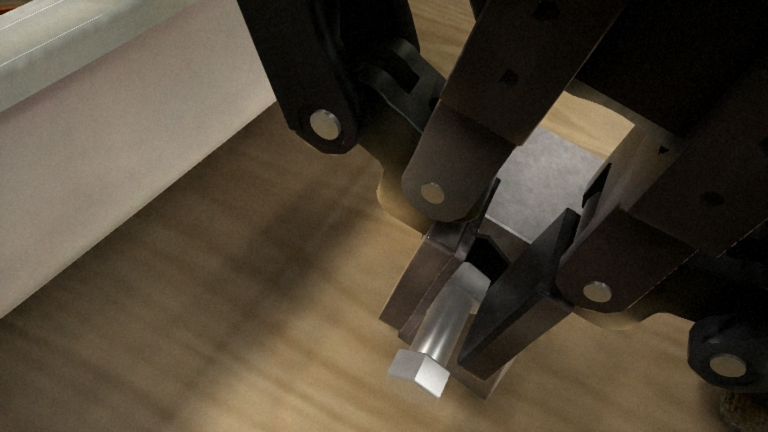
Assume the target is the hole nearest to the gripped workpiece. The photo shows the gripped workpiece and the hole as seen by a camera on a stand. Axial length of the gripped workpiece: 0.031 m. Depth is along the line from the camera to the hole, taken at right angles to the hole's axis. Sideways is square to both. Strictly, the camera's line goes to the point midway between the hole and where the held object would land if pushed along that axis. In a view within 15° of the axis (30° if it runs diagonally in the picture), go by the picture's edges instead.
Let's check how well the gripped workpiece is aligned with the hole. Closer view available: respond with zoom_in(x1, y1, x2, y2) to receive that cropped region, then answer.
zoom_in(290, 152, 570, 432)
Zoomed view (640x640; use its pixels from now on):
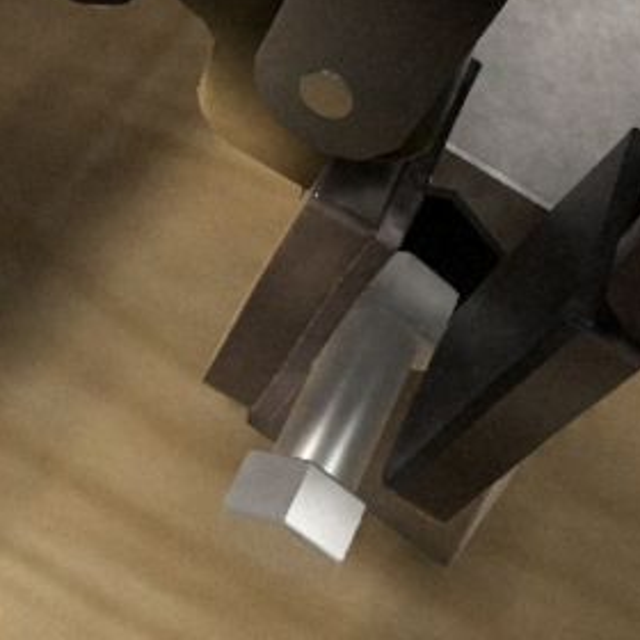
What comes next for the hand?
Swing the gripped workpiece's back end 13 deg left and 4 deg to the near side, pivoting on its leading end. Move the gripped workpiece 2.6 mm to the near side. Then slide it straight in.
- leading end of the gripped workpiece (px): x=401, y=282
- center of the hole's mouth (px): x=433, y=248
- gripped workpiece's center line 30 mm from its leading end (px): x=281, y=537
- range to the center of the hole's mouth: 14.8 cm
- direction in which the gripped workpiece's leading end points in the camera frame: [0.44, -0.73, 0.53]
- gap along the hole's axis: 4.2 mm
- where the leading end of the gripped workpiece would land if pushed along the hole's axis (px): x=422, y=258
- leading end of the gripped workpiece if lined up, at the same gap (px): x=412, y=272
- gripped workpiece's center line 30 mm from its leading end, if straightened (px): x=227, y=485
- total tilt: 14 deg
